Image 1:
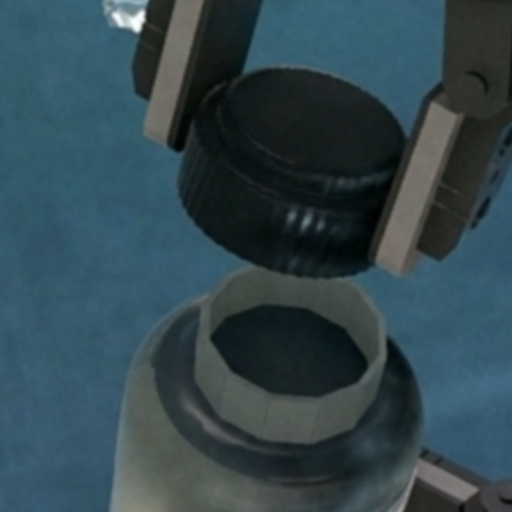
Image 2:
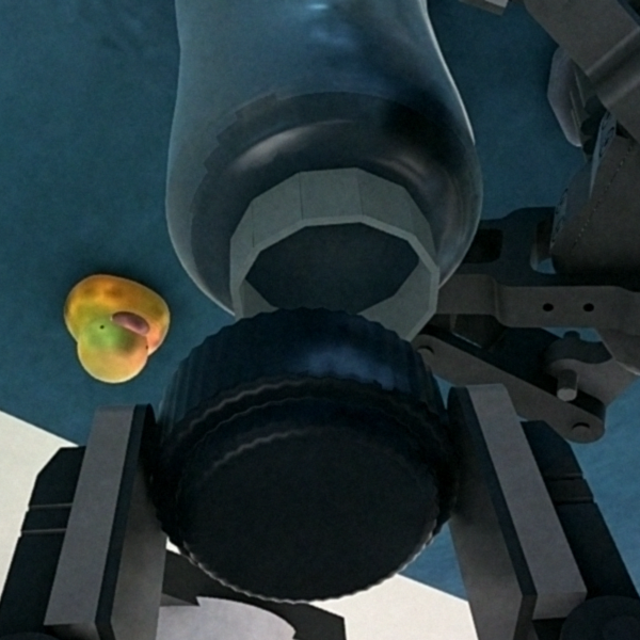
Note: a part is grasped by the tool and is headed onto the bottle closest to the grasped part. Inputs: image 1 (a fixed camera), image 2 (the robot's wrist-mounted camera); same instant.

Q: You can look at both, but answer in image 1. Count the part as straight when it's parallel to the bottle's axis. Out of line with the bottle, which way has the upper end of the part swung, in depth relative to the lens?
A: Away from the lens
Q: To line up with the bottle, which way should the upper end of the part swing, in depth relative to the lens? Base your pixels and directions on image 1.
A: Toward the lens
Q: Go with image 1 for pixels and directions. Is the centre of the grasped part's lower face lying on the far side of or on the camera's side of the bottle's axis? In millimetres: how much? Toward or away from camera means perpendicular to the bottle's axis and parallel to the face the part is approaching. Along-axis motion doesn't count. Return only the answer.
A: Far side, 4.1 mm
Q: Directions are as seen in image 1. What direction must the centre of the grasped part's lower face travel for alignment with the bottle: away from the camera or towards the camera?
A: Towards
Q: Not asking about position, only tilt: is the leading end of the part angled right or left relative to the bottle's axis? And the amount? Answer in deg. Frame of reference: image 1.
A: Left, 4°
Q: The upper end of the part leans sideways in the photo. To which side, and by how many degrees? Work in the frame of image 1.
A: Right, 4°
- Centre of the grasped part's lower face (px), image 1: (287, 207)
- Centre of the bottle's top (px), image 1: (294, 328)
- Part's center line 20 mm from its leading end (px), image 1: (315, 117)
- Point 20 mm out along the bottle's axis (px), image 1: (310, 257)
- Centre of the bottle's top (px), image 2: (334, 299)
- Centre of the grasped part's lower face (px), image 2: (301, 424)
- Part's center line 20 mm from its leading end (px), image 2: (307, 525)
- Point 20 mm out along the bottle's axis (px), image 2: (345, 389)
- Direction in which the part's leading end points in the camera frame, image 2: [-0.05, -0.63, 0.77]
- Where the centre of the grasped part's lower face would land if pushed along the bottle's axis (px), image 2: (292, 295)
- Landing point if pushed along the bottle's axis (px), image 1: (266, 305)
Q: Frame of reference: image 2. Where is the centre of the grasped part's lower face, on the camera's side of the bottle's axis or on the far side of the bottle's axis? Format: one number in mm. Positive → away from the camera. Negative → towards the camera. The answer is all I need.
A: -1.8
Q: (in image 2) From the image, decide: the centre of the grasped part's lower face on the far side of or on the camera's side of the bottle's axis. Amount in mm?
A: Camera's side, 1.8 mm
